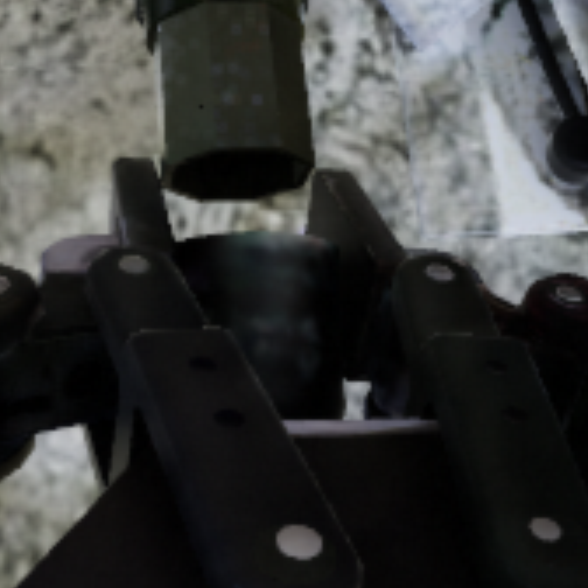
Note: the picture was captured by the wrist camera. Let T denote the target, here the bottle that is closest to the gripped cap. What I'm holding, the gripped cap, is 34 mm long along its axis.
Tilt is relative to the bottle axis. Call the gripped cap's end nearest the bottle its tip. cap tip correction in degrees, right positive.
-2.0
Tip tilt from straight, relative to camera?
2.6° toward the camera.
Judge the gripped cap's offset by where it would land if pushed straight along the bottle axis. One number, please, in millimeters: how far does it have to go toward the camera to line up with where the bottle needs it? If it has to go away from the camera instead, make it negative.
+7.6 mm
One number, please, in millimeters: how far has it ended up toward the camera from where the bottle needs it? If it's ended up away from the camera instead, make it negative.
-7.6 mm
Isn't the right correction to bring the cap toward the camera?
Yes
